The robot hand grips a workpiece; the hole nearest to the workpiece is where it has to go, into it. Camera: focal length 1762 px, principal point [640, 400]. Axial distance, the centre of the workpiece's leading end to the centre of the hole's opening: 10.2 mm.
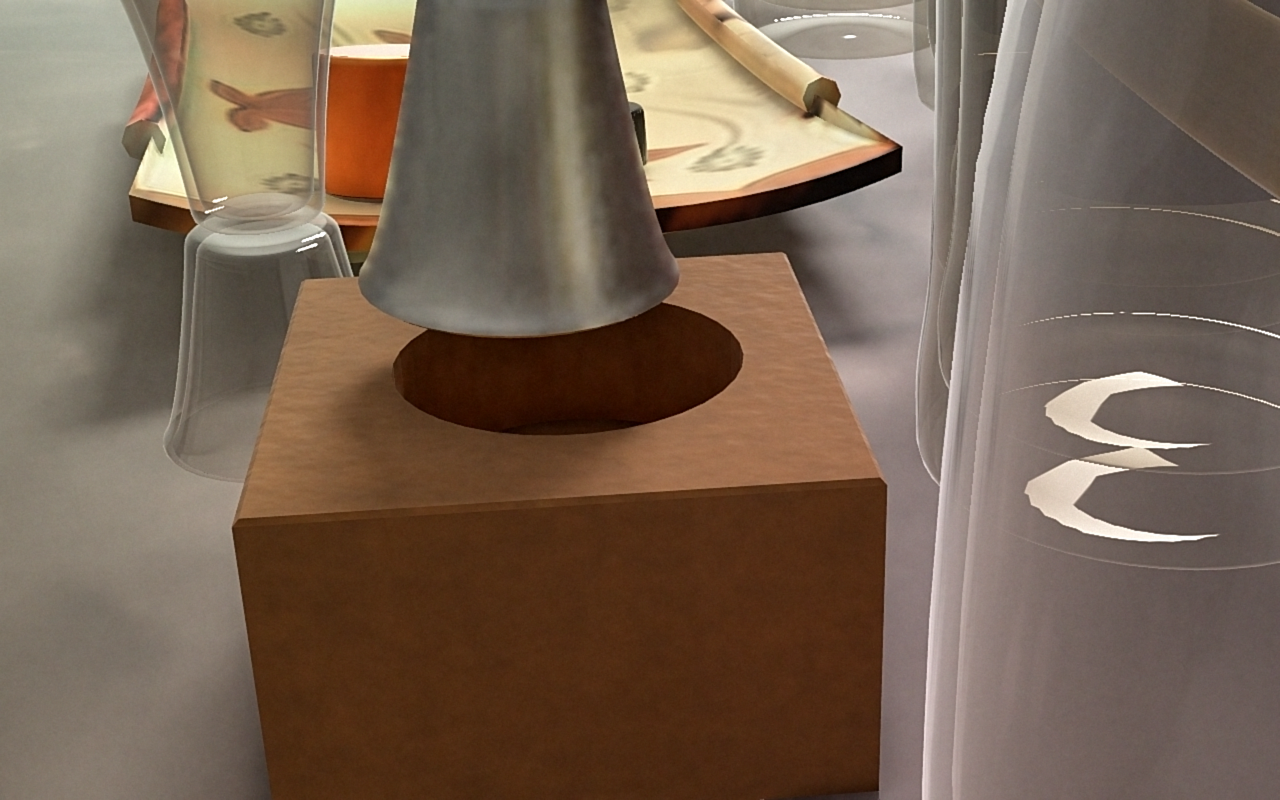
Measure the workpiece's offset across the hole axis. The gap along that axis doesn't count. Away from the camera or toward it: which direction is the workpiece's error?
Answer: Away from the camera.
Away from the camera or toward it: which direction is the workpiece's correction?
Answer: Toward the camera.
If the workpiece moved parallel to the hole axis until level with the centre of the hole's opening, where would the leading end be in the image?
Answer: [525, 355]
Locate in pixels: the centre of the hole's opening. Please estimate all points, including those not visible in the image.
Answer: [567, 358]
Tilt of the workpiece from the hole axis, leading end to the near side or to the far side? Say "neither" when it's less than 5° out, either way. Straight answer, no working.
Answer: neither
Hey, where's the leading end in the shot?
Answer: [519, 278]
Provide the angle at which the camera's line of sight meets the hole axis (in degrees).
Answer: 67
